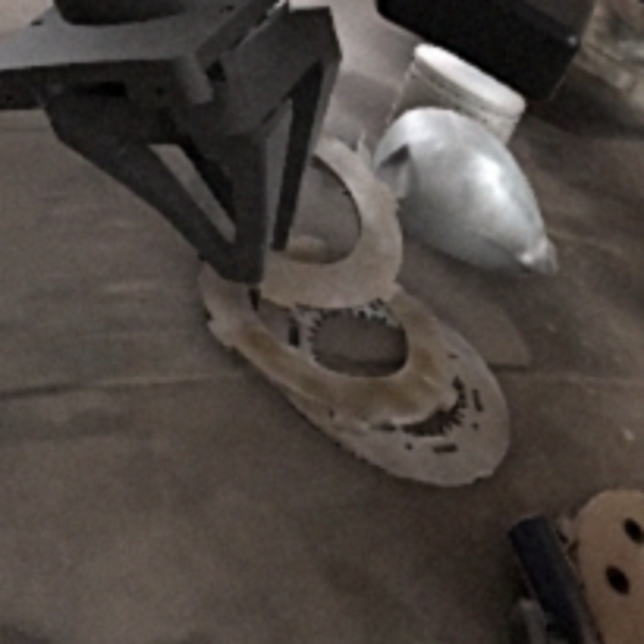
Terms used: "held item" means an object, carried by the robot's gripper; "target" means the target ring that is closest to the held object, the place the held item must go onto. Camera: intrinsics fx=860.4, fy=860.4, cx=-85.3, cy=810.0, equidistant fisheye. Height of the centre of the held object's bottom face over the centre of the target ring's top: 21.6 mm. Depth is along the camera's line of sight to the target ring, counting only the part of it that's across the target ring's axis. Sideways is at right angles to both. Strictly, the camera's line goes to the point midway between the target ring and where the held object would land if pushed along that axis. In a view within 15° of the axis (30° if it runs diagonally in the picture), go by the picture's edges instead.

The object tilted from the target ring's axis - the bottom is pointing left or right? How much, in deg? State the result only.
left, 13 degrees
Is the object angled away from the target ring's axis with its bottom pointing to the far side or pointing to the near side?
far side
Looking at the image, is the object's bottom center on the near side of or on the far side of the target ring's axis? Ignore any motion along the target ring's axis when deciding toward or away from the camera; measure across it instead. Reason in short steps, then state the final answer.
Bottom at x=284, y=198, target ring at x=332, y=316
Gap along the axis ≈ 21.6 mm
Pushed straight on, it lands at x=268, y=242
Its miss has a component of 40.3 px to the far side
Scale that way ≈ 1.39 px/mm
Offset = 40.3 / 1.39 = 29.0 mm
Final answer: far side
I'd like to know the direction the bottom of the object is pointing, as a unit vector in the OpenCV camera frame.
[-0.05, -0.05, 1.00]
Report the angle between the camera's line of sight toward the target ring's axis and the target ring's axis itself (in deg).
56 degrees
